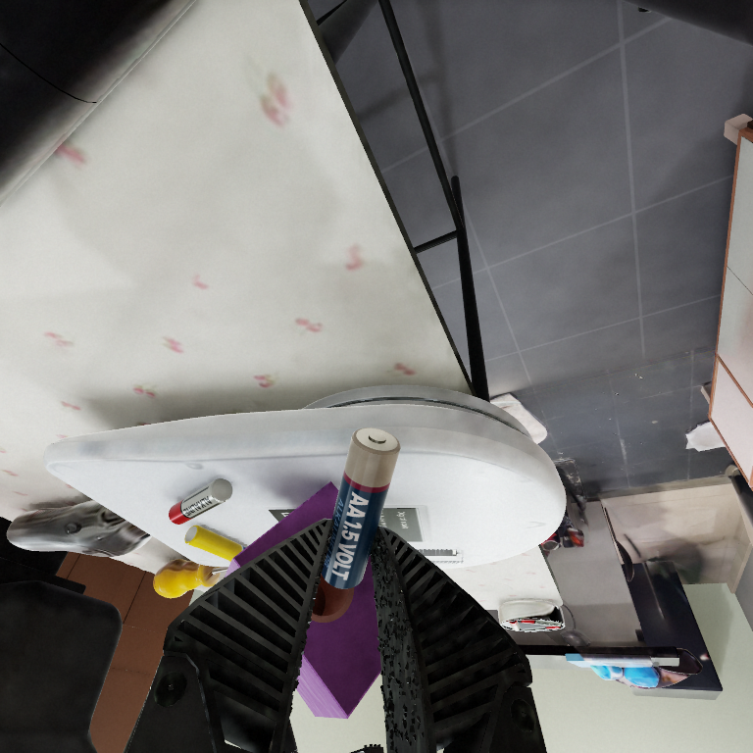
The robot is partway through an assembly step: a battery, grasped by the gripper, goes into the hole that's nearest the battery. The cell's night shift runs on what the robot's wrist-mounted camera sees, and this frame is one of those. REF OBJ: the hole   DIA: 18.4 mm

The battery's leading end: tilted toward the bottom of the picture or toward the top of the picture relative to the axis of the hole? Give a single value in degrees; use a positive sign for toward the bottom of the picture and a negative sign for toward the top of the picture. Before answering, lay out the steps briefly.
Leading end at [341, 571]
50 mm back along its center line: [377, 436]
If it were straight, that would be at [410, 519]
The difference has a component of 89.1 px toward the top of the picture
At about 3.65 px/mm, that's 89.1 / 3.65 = 24.4 mm
Its back end leans asin(24.4 / 50) = 29° that way, so its leading end points toward the bottom of the picture
Final answer: 29
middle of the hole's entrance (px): [324, 586]
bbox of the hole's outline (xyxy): [298, 558, 349, 616]
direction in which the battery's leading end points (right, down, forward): [-0.23, 0.92, 0.33]
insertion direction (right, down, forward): [-0.38, 0.59, 0.71]
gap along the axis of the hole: 20.0 mm
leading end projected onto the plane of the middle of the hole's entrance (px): [324, 585]
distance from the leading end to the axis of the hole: 0.3 mm
